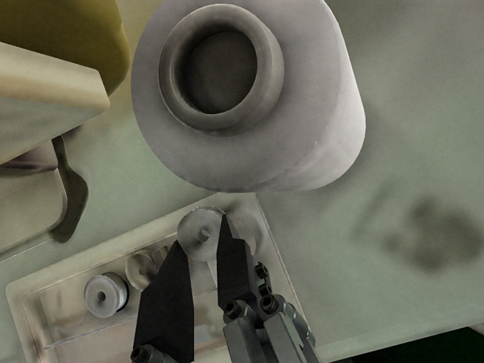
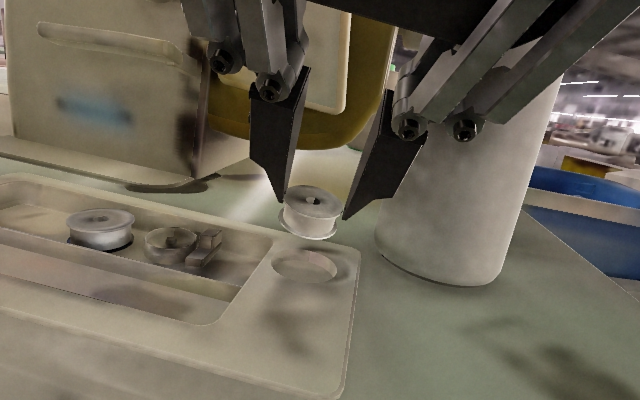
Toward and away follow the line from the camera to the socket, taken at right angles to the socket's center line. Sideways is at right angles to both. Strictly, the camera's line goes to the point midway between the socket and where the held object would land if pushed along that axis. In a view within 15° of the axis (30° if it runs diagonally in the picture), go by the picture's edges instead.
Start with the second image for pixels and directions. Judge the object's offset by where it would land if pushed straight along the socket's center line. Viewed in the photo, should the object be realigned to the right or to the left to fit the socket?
Right
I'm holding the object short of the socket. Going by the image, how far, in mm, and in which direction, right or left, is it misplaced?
1.5 mm, left
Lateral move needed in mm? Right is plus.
1.5 mm
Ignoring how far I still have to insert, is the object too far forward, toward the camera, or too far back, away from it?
It's too far back.
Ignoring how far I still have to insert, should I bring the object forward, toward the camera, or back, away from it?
I should bring it forward.
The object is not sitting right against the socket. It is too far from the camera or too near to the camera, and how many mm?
Too far from the camera, by 11.8 mm.
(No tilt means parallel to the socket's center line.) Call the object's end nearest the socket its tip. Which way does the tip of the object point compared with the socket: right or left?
Left
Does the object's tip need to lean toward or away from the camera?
It needs to lean toward the camera.
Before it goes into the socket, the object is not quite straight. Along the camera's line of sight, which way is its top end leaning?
Toward the camera
